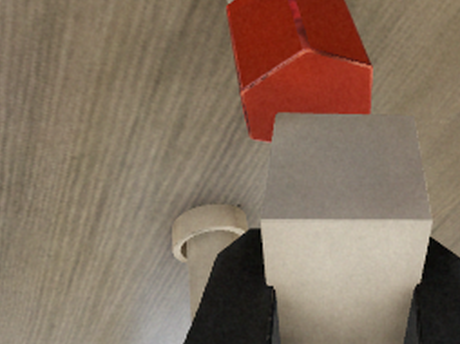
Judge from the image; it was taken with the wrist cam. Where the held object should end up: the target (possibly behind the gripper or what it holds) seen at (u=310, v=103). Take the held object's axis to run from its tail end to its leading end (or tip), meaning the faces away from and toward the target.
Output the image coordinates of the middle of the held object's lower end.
(341,211)
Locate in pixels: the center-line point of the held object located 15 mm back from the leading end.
(341,263)
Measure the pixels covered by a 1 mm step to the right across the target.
3.4
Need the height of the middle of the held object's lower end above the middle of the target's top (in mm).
39.0
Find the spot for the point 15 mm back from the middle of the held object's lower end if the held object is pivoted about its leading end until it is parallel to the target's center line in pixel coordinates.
(357,267)
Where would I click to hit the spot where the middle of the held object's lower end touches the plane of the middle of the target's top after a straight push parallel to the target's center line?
(309,98)
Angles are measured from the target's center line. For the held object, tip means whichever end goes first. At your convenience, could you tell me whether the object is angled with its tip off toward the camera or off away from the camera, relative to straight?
Away
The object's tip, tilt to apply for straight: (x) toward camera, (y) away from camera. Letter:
x
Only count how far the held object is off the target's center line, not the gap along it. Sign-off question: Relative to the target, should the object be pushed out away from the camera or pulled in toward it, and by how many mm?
Out away from the camera, 2.3 mm
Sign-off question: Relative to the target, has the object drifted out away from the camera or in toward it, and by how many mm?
In toward the camera, 2.3 mm
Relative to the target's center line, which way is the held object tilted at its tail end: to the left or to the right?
left
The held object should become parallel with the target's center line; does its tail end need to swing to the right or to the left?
right
